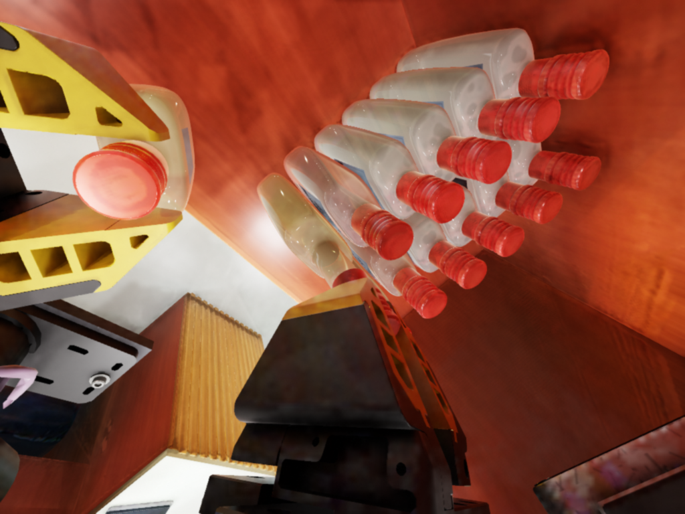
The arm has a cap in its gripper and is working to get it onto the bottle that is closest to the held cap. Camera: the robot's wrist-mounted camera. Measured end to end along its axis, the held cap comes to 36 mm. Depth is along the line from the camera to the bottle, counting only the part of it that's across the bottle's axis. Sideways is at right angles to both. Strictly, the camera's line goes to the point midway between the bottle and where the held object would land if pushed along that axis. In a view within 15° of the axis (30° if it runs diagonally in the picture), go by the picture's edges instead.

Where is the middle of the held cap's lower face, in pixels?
(349, 282)

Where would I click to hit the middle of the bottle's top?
(344, 279)

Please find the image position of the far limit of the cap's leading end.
(357, 292)

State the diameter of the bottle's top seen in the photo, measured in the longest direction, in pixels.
33 px

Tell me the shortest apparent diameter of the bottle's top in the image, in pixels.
25 px

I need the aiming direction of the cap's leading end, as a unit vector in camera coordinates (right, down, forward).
[-0.35, -0.56, 0.75]

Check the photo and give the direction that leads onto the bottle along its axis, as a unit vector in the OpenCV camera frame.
[-0.39, -0.46, 0.80]

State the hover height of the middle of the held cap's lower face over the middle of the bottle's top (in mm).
4 mm

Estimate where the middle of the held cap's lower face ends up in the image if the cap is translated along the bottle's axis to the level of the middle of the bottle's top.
(346, 279)

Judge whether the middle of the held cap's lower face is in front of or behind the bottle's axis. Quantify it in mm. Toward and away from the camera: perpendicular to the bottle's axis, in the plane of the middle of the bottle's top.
Behind, 1 mm

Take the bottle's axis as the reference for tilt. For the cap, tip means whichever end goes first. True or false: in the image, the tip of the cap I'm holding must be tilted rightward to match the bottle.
False

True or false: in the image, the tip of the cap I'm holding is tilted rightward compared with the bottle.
True

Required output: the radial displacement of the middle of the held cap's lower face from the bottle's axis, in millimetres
1 mm
